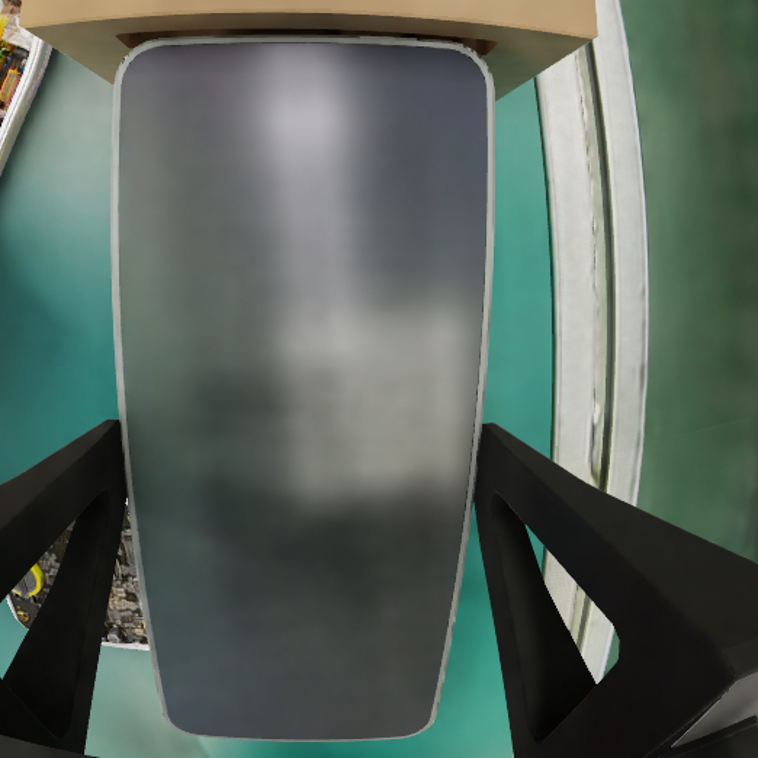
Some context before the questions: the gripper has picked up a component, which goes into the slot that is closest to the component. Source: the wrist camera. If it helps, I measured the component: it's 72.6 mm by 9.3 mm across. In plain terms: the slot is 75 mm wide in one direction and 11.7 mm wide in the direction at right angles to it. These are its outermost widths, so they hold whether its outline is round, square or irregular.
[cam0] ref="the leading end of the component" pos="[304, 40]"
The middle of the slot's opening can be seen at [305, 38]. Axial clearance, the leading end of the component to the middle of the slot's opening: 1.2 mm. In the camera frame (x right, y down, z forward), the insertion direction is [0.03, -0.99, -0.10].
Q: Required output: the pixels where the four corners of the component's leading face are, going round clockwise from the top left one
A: [135, 38], [473, 41], [461, 53], [147, 50]

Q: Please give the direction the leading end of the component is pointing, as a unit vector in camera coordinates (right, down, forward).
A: [0.01, -0.99, -0.11]

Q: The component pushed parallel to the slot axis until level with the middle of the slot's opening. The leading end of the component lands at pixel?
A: [304, 34]

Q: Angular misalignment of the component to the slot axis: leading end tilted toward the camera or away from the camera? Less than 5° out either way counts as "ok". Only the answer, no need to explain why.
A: ok

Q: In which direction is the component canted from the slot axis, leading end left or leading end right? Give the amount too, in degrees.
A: Left, 1°

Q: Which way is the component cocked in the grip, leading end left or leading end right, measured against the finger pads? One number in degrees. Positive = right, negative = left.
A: 0

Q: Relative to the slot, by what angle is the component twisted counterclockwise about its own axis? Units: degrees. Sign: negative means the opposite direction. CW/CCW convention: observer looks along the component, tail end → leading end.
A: -1

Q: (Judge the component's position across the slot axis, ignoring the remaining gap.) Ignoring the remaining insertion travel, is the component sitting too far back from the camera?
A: No.

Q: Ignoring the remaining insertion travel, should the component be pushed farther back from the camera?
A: Yes.
